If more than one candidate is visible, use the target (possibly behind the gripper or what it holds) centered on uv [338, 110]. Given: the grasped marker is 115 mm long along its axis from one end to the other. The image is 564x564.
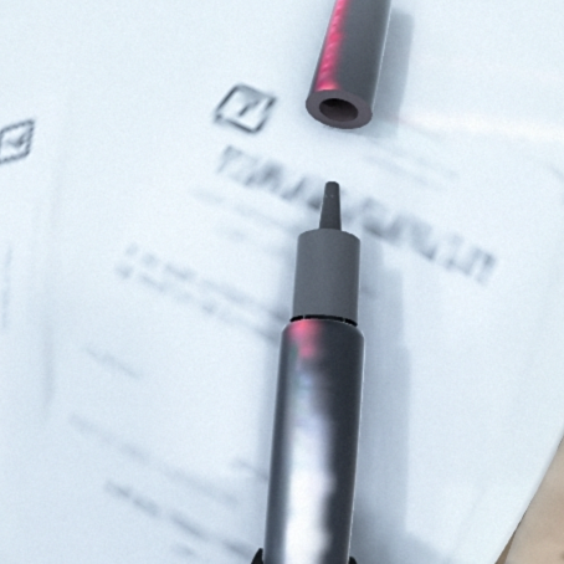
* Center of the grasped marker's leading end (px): (332, 183)
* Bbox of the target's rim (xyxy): [318, 98, 358, 121]
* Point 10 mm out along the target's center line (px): (330, 146)
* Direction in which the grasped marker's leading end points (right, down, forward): [0.08, -0.97, 0.23]
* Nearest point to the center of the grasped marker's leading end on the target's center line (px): (319, 195)
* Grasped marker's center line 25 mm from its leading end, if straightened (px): (304, 309)
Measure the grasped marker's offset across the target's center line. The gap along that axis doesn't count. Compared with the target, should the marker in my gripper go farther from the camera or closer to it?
It should go farther from the camera.
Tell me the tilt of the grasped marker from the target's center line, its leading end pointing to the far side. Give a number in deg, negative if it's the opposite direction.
6
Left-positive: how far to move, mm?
2.1 mm
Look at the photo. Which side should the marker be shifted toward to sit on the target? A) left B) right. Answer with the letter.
A
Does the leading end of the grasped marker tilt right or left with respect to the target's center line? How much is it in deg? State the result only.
8° left
